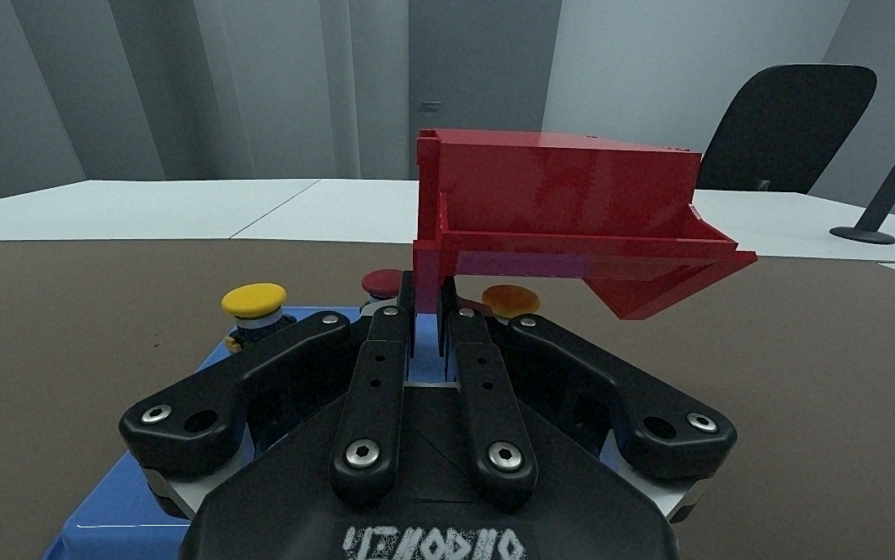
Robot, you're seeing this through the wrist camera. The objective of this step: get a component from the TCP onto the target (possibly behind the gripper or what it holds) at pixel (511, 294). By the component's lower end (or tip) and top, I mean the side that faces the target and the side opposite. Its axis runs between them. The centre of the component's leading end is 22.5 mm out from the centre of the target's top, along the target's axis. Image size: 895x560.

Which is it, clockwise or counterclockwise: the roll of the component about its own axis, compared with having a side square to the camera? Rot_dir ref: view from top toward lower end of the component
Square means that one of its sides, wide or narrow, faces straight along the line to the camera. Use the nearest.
Counterclockwise
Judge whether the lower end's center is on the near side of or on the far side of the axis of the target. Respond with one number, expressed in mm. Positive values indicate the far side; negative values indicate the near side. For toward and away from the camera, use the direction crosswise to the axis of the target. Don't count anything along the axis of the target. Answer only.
0.2
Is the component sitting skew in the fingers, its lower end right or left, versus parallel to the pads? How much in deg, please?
0°
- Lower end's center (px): [501, 262]
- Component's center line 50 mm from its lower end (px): [512, 183]
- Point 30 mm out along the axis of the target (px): [518, 253]
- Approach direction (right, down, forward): [-0.02, 0.87, 0.48]
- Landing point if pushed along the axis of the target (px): [497, 292]
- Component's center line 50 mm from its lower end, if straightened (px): [511, 183]
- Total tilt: 1°
